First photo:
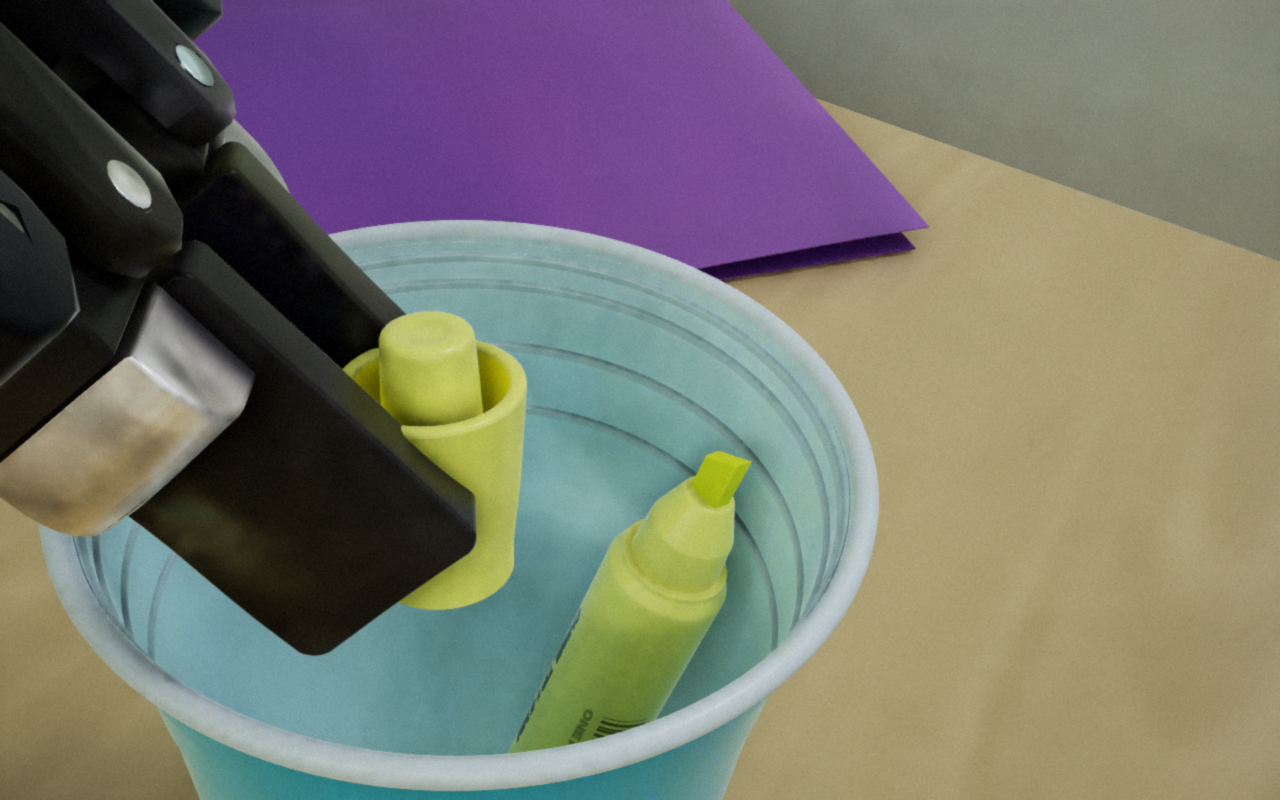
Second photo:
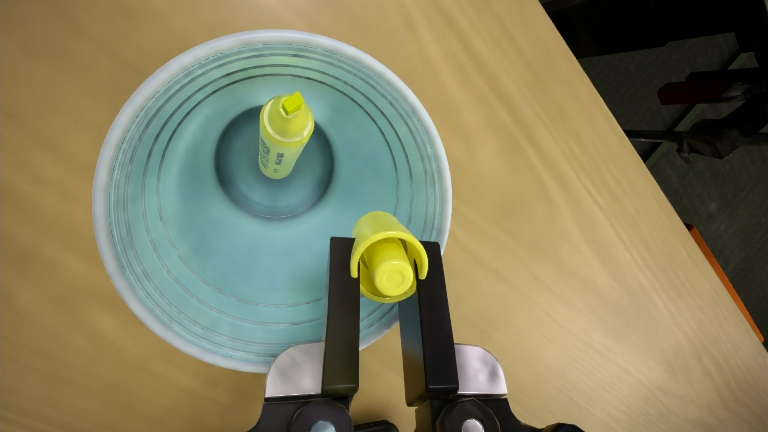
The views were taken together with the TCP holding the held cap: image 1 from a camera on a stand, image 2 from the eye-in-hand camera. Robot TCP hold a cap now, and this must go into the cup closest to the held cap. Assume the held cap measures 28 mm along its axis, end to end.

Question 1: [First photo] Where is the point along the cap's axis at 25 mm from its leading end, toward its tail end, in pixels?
(428, 357)
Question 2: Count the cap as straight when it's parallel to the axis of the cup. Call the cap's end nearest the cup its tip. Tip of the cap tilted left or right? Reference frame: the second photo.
Right
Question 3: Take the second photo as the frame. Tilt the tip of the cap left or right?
Left
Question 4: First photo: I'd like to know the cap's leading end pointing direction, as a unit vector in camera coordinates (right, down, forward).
[-0.02, 0.85, 0.52]
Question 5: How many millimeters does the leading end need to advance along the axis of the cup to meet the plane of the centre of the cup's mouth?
2.4 mm
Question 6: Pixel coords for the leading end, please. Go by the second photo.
(377, 235)
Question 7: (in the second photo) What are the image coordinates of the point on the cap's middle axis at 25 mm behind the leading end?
(391, 273)
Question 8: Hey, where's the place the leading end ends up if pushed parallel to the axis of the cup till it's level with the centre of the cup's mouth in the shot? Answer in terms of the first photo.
(443, 579)
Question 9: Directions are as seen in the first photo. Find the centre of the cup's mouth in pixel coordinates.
(473, 434)
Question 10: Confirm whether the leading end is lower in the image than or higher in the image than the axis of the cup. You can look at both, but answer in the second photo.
Lower
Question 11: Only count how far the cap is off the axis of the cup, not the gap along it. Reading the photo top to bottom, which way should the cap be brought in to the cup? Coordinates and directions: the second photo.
Toward the top
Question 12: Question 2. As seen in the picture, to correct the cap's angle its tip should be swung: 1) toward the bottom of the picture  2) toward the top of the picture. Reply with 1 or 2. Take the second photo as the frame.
1
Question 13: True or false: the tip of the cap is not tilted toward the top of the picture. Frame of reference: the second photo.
False
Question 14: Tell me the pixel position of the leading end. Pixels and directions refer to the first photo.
(443, 564)
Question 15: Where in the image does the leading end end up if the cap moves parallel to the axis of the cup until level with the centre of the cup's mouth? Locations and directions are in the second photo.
(375, 233)
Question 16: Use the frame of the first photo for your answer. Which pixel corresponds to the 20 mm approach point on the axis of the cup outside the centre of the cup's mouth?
(473, 297)
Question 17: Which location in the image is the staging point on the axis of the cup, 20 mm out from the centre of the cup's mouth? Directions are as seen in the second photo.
(302, 245)
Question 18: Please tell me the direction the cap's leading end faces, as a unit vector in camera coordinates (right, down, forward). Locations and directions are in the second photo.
[-0.15, -0.30, 0.94]
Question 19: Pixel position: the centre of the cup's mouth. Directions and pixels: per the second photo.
(295, 221)
